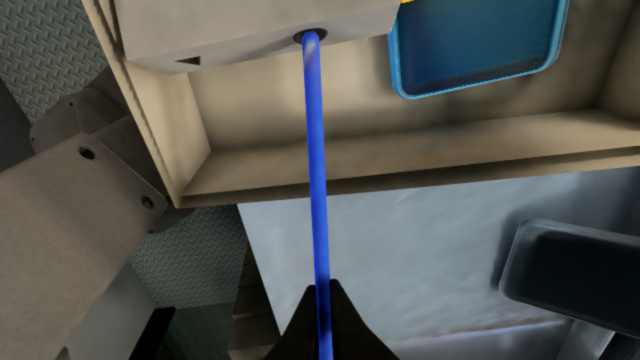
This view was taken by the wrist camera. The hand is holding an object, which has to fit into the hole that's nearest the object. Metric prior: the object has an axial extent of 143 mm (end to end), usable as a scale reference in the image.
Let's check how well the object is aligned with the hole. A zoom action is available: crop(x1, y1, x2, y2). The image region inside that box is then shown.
crop(210, 0, 370, 160)
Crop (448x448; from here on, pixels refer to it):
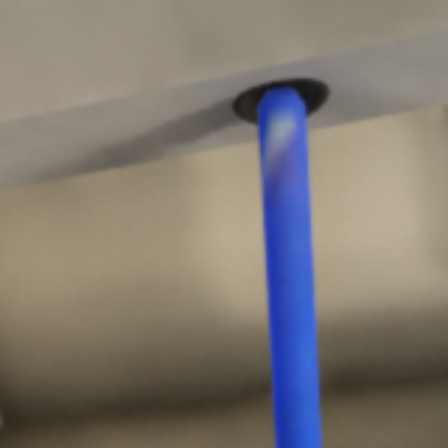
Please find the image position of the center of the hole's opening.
[282, 104]
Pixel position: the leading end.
[280, 92]
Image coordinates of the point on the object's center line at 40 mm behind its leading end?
[297, 429]
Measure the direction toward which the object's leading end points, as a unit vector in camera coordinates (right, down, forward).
[-0.05, -0.99, -0.14]
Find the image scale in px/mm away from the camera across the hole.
3.1
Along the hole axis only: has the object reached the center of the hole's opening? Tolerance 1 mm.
yes
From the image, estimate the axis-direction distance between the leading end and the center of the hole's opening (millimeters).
0 mm
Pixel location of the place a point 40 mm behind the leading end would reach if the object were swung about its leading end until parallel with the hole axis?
[327, 427]
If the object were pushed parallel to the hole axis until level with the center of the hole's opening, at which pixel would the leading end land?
[280, 90]
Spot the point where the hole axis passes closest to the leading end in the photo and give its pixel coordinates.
[282, 105]
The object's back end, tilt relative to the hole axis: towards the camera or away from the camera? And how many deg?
away, 1.3°
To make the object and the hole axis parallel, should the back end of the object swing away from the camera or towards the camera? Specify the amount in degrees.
towards, 1.3°
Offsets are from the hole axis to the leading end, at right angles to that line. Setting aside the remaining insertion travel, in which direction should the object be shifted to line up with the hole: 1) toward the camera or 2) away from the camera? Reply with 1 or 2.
2
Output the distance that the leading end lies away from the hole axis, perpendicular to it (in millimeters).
4 mm
